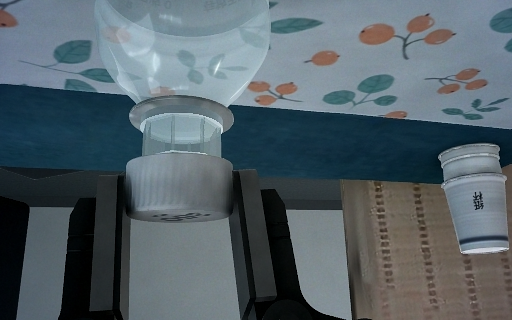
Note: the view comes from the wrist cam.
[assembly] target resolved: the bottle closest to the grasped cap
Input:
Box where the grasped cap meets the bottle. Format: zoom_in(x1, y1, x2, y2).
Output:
zoom_in(100, 70, 280, 250)
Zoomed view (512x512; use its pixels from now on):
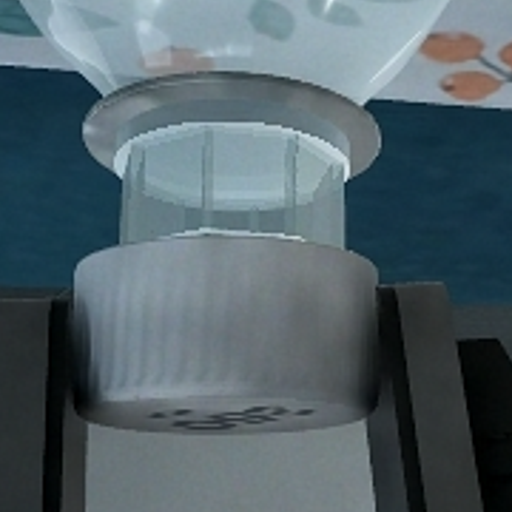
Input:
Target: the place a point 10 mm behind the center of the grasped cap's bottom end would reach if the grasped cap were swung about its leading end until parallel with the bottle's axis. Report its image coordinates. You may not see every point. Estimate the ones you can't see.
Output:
(226, 370)
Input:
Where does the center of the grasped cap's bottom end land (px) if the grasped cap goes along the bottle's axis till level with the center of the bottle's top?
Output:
(229, 235)
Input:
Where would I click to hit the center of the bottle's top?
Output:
(230, 267)
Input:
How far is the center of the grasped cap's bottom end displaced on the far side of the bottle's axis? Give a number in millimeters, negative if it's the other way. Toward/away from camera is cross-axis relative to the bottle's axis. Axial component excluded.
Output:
-10.1
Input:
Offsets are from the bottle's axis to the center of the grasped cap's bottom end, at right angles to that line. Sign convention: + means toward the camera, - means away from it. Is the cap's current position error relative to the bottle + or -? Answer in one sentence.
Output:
The error is +.
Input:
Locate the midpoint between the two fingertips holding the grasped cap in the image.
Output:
(228, 390)
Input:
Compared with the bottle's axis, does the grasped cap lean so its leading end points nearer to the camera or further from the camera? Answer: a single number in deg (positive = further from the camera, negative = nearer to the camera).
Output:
-5
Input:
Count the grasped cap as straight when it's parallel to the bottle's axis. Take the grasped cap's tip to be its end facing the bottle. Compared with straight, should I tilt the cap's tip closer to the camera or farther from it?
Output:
Farther from the camera.
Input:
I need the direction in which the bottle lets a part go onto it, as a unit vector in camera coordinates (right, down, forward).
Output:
[-0.03, -0.94, 0.33]
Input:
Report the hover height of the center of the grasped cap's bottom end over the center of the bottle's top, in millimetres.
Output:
4.0
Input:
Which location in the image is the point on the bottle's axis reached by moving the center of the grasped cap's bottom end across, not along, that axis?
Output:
(229, 302)
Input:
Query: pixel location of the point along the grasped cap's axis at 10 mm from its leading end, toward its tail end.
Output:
(227, 371)
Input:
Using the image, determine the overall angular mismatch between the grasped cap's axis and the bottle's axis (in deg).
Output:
5
